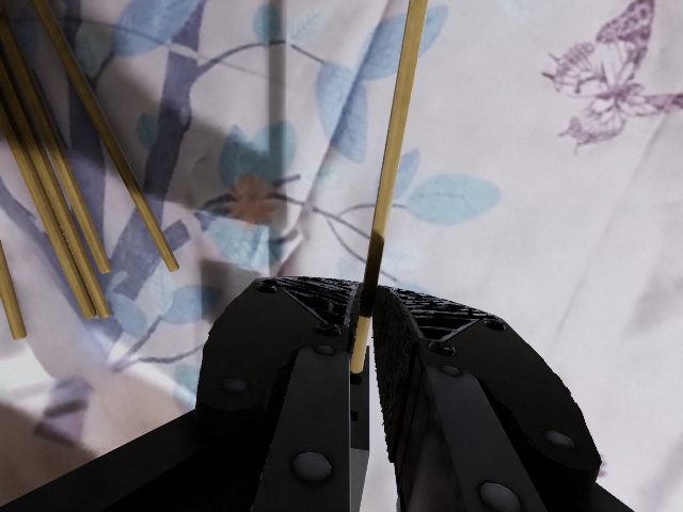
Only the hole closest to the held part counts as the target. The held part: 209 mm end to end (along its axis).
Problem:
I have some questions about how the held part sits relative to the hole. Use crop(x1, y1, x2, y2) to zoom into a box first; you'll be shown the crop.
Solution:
crop(320, 300, 430, 410)
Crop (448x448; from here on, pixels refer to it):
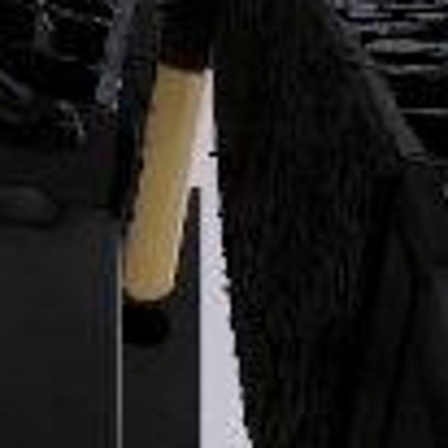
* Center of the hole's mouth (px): [137, 324]
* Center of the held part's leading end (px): [142, 289]
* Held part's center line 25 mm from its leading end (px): [185, 42]
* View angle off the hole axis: 54.3 degrees
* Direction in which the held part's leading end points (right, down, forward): [-0.15, 0.97, 0.21]
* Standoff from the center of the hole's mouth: 2 mm
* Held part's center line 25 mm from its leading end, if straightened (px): [178, 52]
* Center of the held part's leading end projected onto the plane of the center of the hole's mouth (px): [140, 303]
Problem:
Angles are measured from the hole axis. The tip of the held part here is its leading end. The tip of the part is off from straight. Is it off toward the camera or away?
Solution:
toward
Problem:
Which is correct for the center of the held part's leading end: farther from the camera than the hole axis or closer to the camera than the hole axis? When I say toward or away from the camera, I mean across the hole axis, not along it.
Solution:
Farther
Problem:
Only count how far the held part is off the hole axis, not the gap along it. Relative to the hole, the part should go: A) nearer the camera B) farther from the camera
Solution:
A
